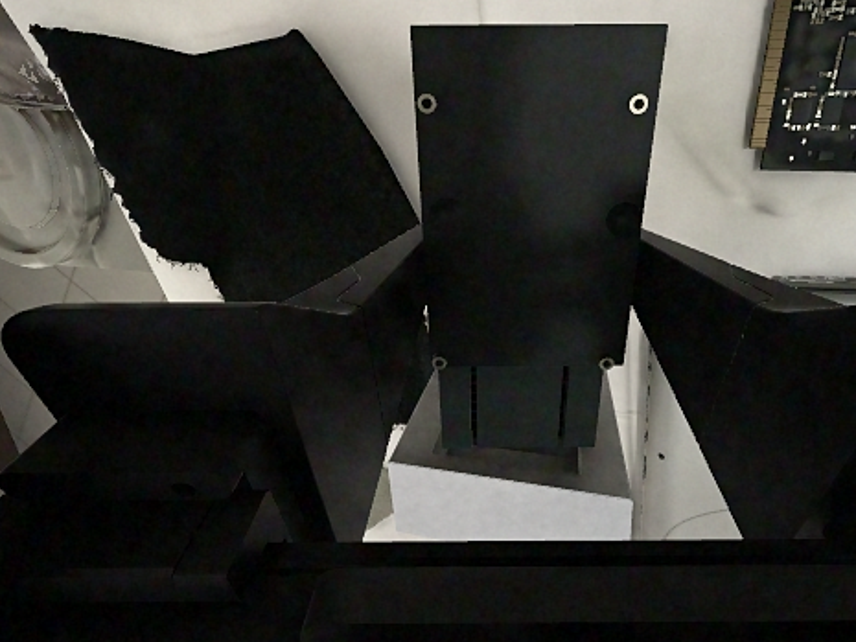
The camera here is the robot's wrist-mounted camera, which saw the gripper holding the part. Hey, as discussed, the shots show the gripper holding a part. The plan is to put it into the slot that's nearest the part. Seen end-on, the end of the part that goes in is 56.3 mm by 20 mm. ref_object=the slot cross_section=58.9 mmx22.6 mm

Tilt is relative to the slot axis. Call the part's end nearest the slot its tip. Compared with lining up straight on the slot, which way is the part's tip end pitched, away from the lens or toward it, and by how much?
Away from the lens, 3.8°
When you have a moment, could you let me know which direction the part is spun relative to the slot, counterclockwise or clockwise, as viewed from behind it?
Counterclockwise
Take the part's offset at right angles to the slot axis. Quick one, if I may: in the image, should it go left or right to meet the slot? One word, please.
left
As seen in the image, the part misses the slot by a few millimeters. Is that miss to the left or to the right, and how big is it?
To the right, 3.6 mm
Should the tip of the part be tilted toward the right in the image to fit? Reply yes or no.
yes
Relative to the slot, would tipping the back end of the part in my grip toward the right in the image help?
No
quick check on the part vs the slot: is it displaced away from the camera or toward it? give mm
toward the camera, 5.1 mm
